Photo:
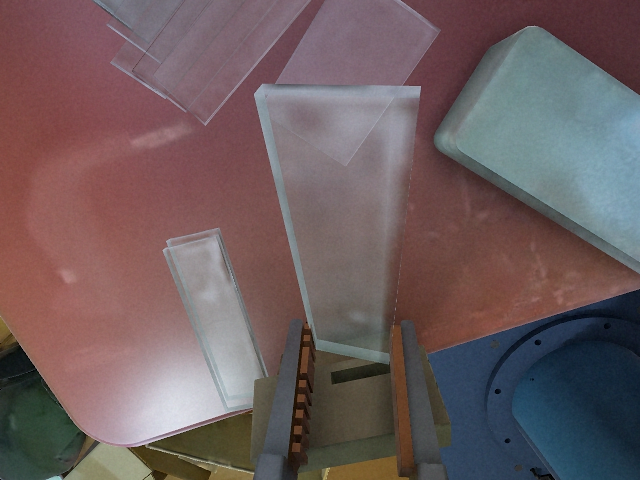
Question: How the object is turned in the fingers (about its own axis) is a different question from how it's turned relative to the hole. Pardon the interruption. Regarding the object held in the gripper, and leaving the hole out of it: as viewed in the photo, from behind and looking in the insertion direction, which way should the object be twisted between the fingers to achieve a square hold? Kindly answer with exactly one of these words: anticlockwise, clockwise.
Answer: anticlockwise
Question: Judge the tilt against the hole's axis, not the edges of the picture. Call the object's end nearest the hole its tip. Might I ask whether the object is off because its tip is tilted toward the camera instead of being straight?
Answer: No
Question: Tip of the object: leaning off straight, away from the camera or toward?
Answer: Away
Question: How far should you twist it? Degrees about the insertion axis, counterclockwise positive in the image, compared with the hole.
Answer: +21
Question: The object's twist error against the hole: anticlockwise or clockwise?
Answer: The twist error is clockwise.
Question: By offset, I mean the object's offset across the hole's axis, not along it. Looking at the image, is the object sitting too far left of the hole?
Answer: Yes
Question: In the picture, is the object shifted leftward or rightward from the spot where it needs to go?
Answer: It's shifted leftward.
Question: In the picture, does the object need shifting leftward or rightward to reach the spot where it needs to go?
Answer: It needs shifting rightward.
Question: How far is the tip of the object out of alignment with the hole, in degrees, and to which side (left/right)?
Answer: 7 degrees, left
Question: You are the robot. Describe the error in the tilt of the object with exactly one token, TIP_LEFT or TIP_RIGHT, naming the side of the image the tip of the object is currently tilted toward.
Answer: TIP_LEFT
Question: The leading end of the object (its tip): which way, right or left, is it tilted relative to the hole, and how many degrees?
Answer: Left, 7°
